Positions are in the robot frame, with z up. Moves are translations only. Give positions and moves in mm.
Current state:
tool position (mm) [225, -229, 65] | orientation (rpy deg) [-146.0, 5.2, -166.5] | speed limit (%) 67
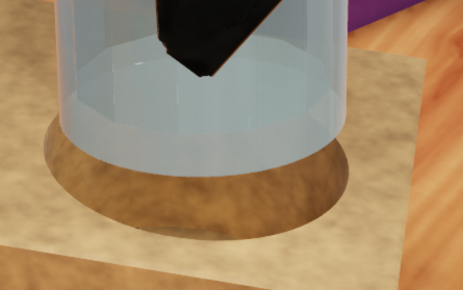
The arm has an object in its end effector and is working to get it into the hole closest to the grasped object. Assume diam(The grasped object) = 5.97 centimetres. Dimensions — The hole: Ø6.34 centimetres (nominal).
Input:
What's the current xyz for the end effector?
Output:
[225, -229, 65]
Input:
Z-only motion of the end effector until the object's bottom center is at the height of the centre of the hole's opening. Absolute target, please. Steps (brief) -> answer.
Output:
Now at [225, -229, 65]
Move by [0, 0, -5]
x: 225 + 0 = 225
y: -229 + 0 = -229
z: 65 - 5 = 60
Answer: [225, -229, 60]
